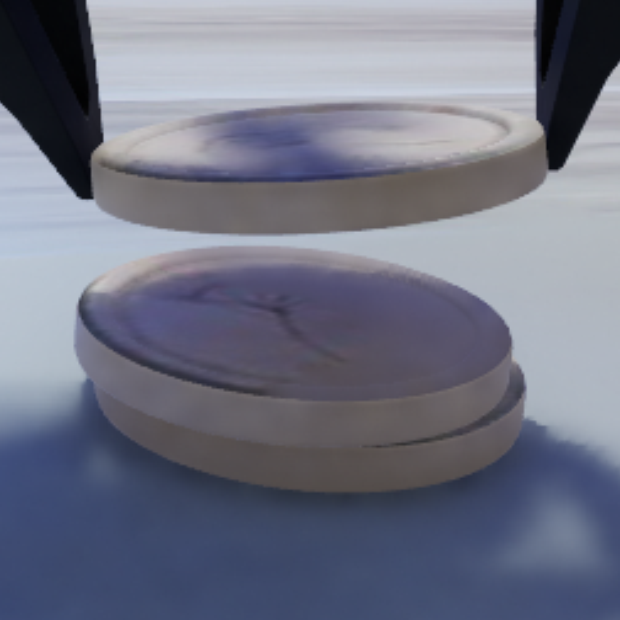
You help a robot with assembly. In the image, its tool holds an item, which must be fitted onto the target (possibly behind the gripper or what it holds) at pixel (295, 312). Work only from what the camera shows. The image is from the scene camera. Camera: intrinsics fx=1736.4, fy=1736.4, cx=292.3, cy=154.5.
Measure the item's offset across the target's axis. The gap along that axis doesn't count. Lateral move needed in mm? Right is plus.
-2 mm

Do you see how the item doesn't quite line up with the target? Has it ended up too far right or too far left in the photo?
It's ended up too far right.

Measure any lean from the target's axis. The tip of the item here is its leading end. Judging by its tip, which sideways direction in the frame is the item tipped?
Right

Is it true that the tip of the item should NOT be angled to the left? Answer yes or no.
no

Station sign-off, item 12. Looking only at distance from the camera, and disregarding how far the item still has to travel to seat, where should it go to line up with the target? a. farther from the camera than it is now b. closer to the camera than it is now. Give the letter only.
a

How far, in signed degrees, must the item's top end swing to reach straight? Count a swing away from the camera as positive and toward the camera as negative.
-5°

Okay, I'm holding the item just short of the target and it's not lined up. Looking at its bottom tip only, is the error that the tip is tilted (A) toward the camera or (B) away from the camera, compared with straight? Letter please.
A

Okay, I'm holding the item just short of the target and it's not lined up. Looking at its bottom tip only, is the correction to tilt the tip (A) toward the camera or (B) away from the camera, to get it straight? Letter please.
B
